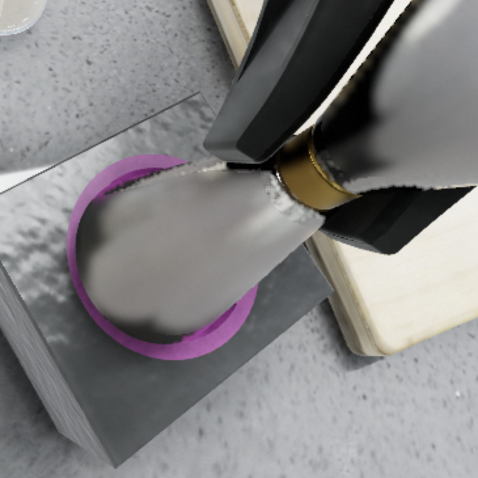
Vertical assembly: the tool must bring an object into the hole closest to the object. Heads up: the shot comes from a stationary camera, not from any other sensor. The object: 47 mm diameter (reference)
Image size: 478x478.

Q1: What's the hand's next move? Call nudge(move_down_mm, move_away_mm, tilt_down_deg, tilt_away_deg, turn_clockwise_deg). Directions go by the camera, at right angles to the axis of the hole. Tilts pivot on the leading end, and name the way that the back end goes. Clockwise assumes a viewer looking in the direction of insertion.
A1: nudge(-0.1, 7.2, 3, -5, 0)

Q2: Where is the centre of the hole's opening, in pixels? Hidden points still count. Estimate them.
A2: (167, 250)

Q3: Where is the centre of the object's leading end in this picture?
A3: (155, 256)

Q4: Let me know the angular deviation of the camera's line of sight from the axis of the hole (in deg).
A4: 28.3

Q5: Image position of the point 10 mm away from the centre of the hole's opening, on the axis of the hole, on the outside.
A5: (183, 244)

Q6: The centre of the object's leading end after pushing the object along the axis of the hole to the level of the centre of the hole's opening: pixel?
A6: (146, 259)

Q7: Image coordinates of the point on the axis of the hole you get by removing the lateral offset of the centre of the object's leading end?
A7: (176, 246)

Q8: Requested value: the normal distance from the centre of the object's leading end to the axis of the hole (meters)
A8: 0.0072
